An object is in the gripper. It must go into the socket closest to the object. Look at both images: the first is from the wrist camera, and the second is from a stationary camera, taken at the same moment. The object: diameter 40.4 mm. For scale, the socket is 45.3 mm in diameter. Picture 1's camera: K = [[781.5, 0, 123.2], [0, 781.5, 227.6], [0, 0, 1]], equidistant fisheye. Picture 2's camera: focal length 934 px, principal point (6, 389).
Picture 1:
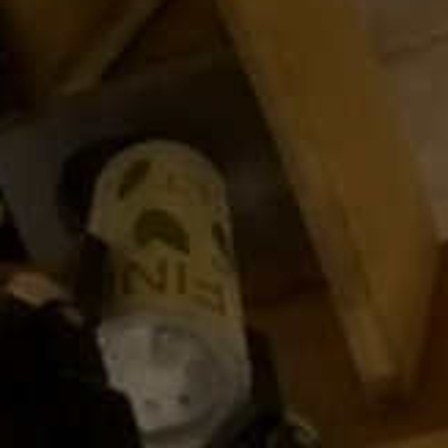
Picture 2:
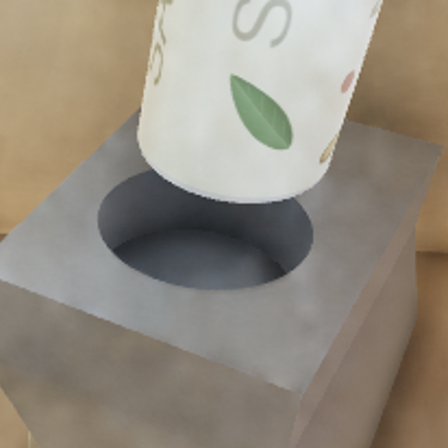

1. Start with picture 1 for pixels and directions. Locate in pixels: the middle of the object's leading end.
(160, 198)

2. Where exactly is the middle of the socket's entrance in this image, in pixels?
(123, 200)

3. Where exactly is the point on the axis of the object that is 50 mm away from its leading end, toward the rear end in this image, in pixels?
(158, 284)

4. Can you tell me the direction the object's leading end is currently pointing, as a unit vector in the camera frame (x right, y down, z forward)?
[0.05, -0.48, 0.88]

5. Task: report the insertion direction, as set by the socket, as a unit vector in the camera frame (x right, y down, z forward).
[0.08, -0.43, 0.90]

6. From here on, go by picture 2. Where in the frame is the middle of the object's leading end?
(230, 152)

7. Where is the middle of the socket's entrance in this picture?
(204, 222)

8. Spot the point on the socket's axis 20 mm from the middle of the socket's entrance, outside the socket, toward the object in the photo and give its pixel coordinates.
(217, 139)

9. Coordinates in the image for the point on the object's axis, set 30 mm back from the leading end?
(263, 16)

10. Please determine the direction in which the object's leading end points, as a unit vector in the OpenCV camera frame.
[-0.03, 0.68, 0.73]

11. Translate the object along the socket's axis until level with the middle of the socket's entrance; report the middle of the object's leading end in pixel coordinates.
(223, 190)

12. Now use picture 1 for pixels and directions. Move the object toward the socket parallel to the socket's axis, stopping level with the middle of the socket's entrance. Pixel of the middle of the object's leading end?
(161, 186)

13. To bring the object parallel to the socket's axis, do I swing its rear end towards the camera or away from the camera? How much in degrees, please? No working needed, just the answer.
Towards, 2.5°

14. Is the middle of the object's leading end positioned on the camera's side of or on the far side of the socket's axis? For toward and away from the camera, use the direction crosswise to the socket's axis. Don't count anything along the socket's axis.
Camera's side

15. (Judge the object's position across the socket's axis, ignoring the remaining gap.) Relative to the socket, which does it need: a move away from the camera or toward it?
away

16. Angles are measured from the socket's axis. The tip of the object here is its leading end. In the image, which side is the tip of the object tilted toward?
Left

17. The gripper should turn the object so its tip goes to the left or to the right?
So the tip goes to the right.
